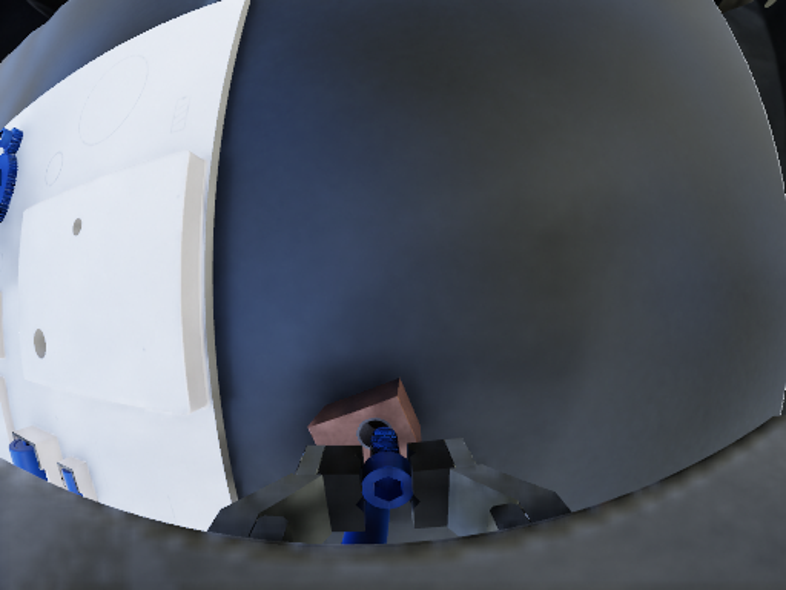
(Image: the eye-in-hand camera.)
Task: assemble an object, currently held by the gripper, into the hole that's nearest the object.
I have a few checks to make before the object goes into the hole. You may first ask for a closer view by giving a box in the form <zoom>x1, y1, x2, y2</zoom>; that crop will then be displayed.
<zoom>310, 390, 470, 550</zoom>
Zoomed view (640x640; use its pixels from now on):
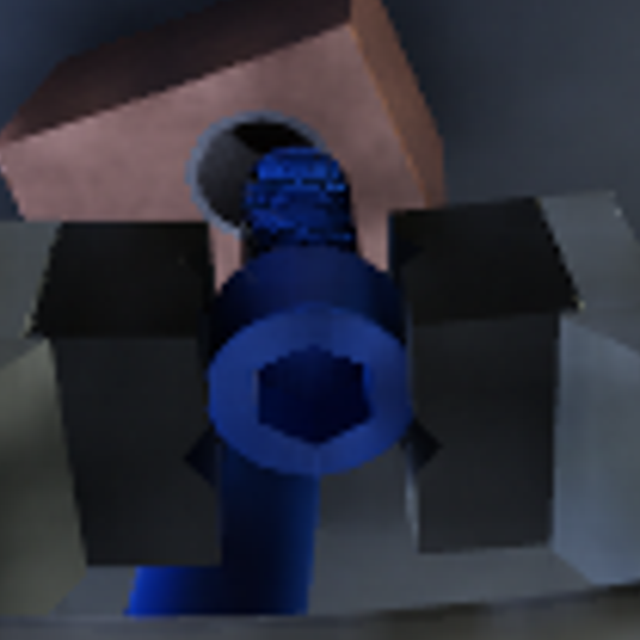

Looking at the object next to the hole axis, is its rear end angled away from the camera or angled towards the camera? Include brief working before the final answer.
If it were straight, the object would be seen about 23° from end-on
It's seen about 27° from end-on
Its rear end leans 27 - 23 = 4° away from the camera, so its leading end points towards the camera
Answer: away

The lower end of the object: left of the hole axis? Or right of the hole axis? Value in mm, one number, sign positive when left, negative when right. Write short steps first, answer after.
Leading end at (295,189), hole at (260,177)
Gap along the axis ≈ 2.3 mm
Pushed straight in, it lands at (297,178)
Its miss has a component of 36.4 px right
Scale that way ≈ 12.69 px/mm
Offset = 36.4 / 12.69 = 2.9 mm
Answer: -2.9

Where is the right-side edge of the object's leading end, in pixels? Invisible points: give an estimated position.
(348,198)

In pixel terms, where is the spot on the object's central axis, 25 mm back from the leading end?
(302,369)

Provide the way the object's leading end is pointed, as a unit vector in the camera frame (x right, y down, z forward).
[-0.04, -0.06, 1.00]

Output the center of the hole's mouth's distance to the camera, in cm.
11.2 cm

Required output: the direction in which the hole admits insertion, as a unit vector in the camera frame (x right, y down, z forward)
[0.05, 0.02, 1.00]
